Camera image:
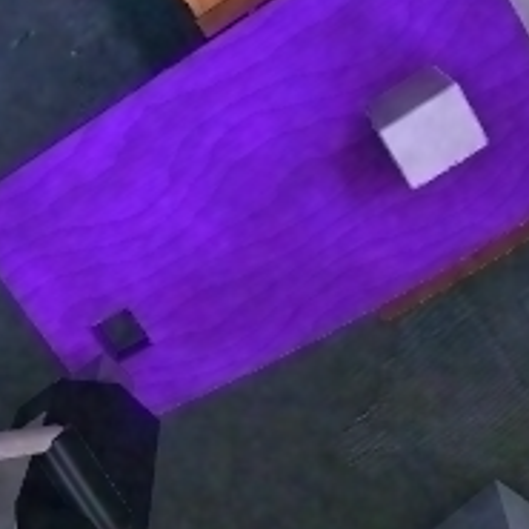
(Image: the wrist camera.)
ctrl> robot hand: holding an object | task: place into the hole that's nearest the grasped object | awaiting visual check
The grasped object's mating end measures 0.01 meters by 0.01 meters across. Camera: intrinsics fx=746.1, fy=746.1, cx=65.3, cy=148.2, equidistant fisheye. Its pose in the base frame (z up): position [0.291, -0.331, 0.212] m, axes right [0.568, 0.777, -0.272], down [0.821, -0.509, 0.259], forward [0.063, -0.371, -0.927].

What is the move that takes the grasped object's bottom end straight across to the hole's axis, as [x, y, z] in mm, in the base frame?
[4.0, -5.3, 0.0]

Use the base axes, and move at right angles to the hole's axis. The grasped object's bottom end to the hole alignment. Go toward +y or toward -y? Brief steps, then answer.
Move to the right ≈ 0.2 mm, along [0.81, 0.58, 0.00]
Move further from the camera ≈ 6.6 mm, along [0.58, -0.81, 0.00]
y: 0.2 × 0.58 + 6.6 × -0.81 = -5.2 mm
Answer: -y

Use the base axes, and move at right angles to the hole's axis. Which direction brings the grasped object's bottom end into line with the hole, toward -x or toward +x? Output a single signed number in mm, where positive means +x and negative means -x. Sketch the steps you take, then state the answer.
Move to the right ≈ 0.2 mm, along [0.81, 0.58, 0.00]
Move further from the camera ≈ 6.6 mm, along [0.58, -0.81, 0.00]
x: 0.2 × 0.81 + 6.6 × 0.58 = 4.0 mm
Answer: 4.0

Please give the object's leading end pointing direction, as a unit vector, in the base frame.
[-0.06, -0.09, -0.99]

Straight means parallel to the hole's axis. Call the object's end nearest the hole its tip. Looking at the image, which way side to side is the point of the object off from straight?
Left

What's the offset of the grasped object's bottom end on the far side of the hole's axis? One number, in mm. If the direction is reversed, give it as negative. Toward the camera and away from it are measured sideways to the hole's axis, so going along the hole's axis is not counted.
-6.6

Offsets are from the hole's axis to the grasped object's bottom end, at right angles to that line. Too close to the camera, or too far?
Too close.

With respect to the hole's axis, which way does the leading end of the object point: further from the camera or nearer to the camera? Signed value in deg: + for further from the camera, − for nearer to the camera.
2

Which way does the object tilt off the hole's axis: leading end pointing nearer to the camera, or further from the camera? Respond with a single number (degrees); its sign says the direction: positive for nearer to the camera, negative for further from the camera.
-2

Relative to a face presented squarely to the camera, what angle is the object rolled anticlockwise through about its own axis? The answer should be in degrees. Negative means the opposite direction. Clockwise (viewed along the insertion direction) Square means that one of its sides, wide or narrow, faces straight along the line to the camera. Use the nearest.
-35

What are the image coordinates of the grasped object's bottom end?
(104, 369)

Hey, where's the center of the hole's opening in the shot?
(120, 336)

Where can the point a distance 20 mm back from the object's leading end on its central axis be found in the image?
(91, 424)

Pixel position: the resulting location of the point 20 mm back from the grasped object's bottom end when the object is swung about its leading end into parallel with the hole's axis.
(80, 423)

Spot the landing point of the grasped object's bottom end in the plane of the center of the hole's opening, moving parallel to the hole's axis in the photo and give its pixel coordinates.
(128, 314)
